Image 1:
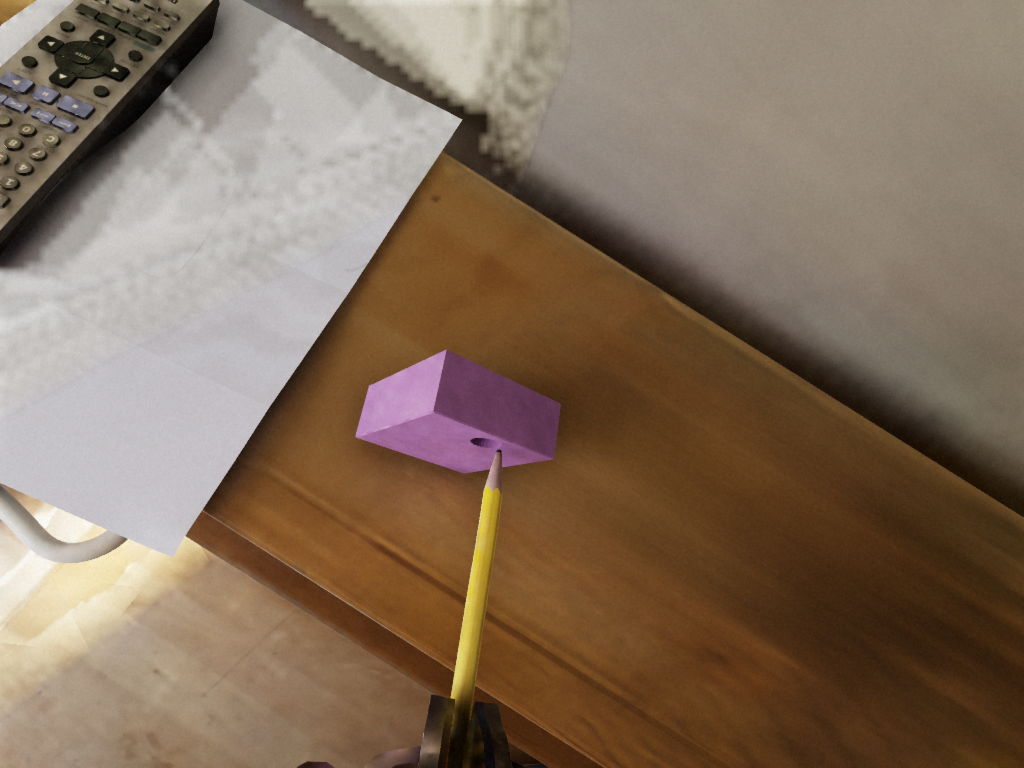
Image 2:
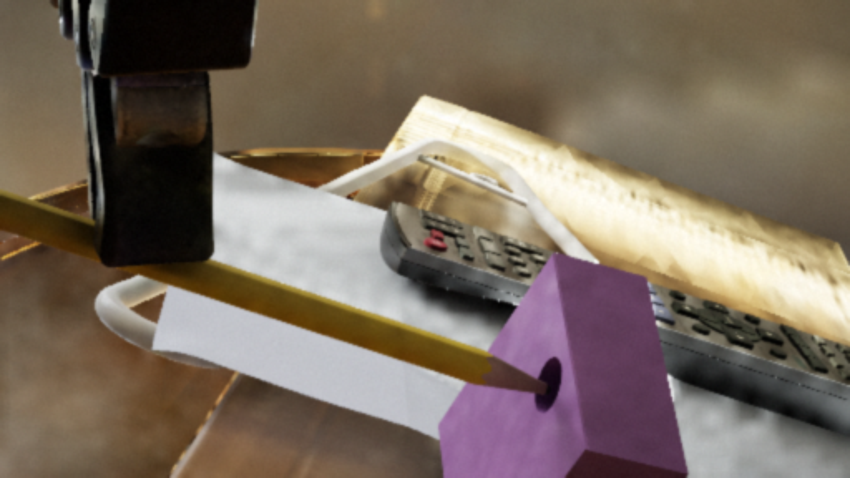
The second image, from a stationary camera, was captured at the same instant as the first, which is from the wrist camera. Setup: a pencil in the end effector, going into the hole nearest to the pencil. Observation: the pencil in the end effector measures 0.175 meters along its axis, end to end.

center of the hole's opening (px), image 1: (486, 443)
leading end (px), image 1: (499, 449)
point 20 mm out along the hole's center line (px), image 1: (477, 495)
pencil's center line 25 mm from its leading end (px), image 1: (489, 514)
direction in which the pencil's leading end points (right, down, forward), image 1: [0.14, -0.88, 0.45]
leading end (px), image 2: (550, 391)
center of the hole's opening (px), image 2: (548, 385)
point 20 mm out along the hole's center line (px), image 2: (463, 364)
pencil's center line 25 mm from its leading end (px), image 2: (445, 357)
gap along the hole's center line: 1 mm
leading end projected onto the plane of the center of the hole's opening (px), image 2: (556, 392)
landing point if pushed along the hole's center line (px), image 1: (499, 445)
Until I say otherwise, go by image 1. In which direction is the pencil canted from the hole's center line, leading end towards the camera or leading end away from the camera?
away
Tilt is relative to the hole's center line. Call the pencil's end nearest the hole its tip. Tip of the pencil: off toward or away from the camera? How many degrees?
Away, 4°
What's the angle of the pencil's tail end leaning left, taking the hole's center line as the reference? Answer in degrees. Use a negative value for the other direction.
0
